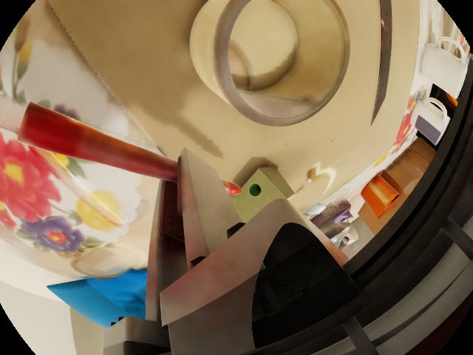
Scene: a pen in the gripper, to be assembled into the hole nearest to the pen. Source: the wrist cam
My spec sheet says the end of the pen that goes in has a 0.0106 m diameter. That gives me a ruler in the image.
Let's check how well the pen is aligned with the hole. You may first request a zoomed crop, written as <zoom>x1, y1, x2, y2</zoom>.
<zoom>170, 130, 270, 230</zoom>
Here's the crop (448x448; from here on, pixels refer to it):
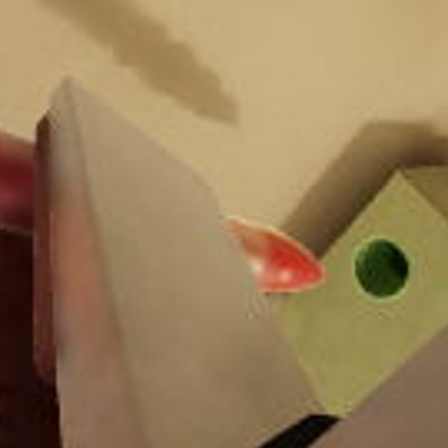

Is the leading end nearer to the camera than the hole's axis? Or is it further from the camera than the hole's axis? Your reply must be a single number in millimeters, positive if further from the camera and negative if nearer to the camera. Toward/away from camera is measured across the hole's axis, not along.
-1.8

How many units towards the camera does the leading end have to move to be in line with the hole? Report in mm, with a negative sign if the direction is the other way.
-1.8

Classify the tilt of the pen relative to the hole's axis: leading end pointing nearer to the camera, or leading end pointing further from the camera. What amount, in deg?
further, 9°

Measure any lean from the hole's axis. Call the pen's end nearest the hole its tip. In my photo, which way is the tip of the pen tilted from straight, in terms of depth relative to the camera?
Away from the camera
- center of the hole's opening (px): (381, 268)
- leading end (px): (315, 274)
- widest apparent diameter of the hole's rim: 60 px
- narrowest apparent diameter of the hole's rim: 53 px
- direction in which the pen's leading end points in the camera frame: [0.43, 0.19, 0.89]
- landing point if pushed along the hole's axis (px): (383, 254)
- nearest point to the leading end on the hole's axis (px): (312, 292)
